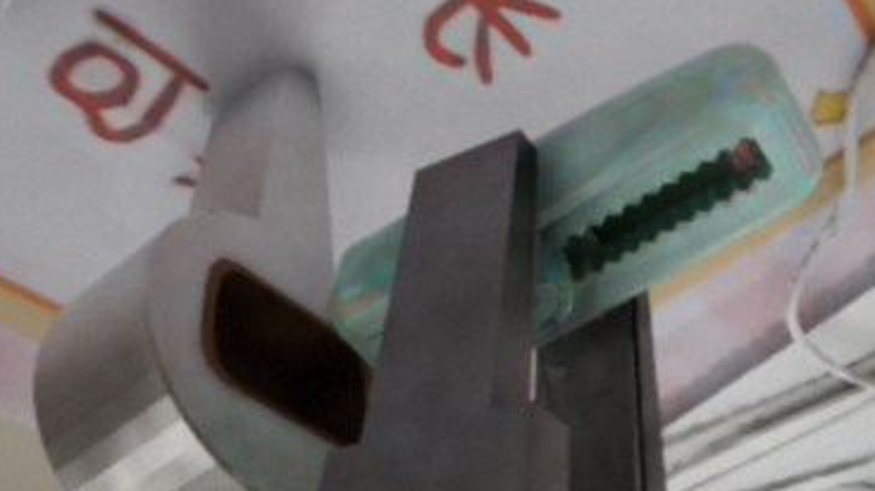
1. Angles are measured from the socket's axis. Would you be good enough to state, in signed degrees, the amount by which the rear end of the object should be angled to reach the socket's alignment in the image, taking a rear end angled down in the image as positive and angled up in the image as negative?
-4°
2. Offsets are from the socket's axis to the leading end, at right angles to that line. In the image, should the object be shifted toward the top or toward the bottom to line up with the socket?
Toward the top
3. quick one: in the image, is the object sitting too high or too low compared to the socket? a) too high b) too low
b
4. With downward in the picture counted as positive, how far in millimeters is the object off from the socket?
+2.9 mm
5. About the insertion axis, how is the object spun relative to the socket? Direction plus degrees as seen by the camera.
CW 8°
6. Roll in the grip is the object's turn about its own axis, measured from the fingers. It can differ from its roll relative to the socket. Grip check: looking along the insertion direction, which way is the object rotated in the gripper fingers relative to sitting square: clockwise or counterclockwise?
Clockwise
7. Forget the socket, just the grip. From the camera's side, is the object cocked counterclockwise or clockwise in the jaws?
clockwise
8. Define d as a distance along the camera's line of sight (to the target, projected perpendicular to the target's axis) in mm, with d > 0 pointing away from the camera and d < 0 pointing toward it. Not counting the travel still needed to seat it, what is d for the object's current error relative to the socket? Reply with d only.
6.1
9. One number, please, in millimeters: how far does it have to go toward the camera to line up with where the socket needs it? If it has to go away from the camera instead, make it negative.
+6.1 mm
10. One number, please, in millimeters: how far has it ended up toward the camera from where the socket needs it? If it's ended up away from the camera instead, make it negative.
-6.1 mm
